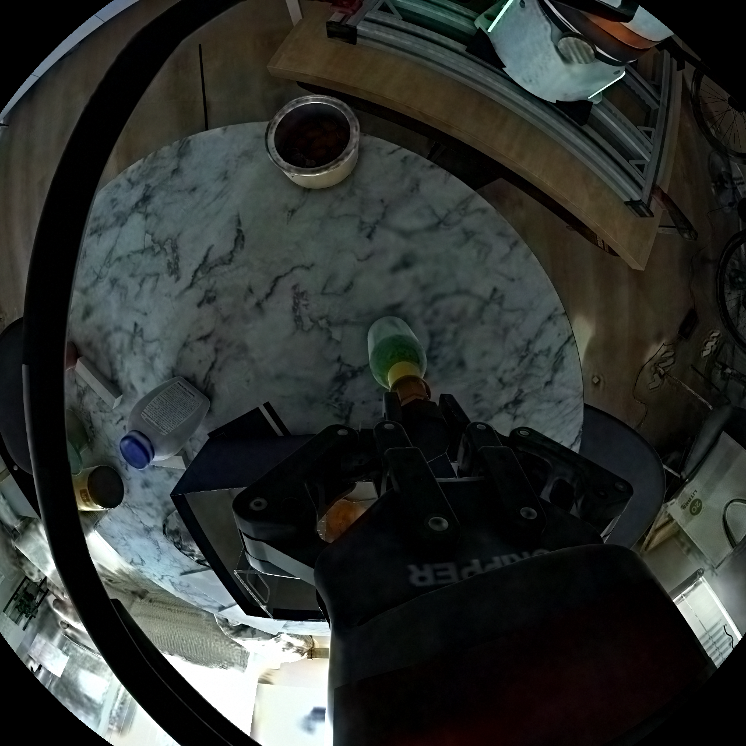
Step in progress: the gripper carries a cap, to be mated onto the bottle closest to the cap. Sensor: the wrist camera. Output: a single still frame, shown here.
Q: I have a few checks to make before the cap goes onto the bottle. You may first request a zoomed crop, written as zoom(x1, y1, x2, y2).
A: zoom(380, 380, 480, 480)
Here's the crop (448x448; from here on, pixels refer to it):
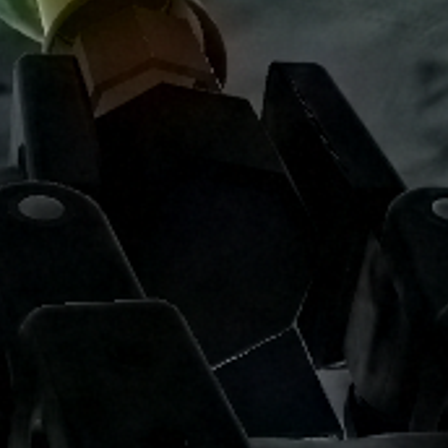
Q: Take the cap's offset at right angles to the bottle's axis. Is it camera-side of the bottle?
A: Yes.
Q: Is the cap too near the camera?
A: Yes
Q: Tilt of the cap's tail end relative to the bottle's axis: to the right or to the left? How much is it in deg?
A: 0 deg
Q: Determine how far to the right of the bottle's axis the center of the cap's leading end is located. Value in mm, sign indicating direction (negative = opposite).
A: -0.1
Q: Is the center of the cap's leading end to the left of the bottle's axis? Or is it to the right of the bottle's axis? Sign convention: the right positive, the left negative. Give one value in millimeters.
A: -0.1
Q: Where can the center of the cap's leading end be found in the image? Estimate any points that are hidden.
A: [170, 178]
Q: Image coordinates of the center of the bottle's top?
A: [156, 133]
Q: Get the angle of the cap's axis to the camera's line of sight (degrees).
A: 30
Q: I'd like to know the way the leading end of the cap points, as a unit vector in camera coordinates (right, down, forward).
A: [-0.04, -0.34, 0.94]
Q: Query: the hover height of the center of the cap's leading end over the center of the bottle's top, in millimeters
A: 19.2
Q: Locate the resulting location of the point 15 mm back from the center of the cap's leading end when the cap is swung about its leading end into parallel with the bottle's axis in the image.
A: [193, 245]
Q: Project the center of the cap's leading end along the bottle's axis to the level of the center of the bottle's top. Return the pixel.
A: [146, 107]
